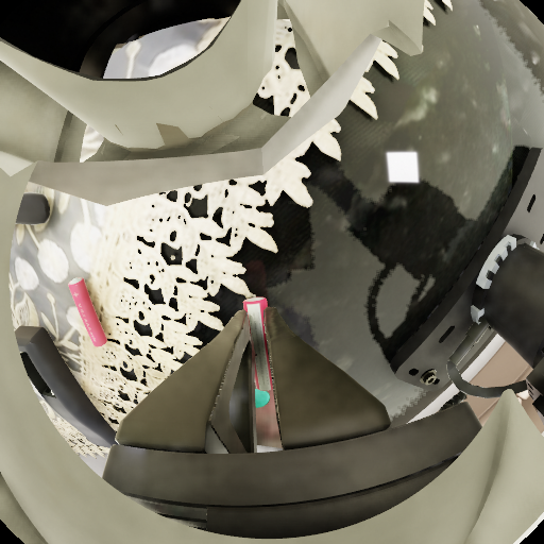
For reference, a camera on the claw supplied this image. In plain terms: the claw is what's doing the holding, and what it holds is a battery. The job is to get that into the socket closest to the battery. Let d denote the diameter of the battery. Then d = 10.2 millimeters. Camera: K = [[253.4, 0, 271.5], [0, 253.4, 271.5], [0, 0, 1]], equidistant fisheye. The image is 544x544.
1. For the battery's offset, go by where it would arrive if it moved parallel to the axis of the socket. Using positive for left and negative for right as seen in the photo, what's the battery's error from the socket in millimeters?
-5.2 mm
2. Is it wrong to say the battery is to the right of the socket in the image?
No
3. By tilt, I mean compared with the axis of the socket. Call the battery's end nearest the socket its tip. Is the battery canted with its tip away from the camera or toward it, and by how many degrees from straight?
Tip toward the camera, 20°
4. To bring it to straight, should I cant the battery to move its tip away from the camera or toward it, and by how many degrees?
Tip away from the camera, 20°
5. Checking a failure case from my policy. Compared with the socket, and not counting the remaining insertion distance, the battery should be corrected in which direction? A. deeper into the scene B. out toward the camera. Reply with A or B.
B
